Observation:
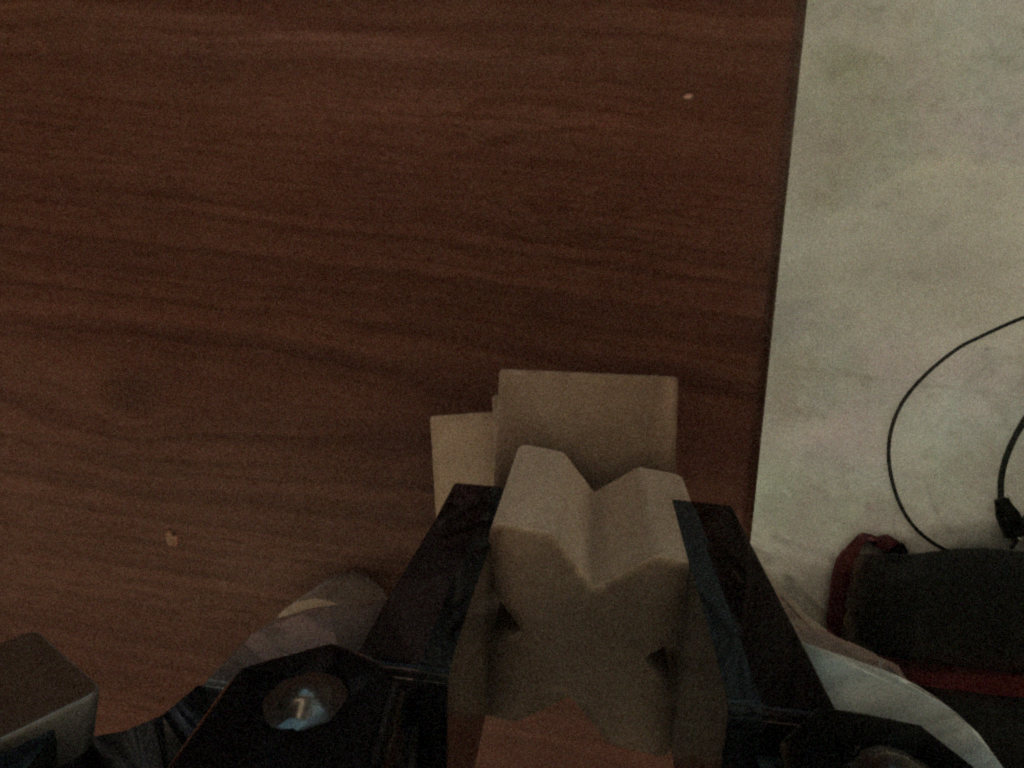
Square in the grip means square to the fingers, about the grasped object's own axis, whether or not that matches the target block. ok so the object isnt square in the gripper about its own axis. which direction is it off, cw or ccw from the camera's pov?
cw
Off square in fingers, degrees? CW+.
+7°
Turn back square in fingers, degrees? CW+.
-7°
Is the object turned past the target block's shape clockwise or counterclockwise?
clockwise
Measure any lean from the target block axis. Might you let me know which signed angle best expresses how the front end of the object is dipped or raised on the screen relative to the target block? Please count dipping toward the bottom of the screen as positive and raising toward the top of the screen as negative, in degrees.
-17°
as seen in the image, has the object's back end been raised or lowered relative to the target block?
it's been lowered.
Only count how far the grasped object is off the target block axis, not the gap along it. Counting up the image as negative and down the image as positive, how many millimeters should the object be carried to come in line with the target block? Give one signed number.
-10.0 mm
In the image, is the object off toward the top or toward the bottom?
Bottom
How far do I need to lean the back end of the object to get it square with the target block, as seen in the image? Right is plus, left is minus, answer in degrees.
4°
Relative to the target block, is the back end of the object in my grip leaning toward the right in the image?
No
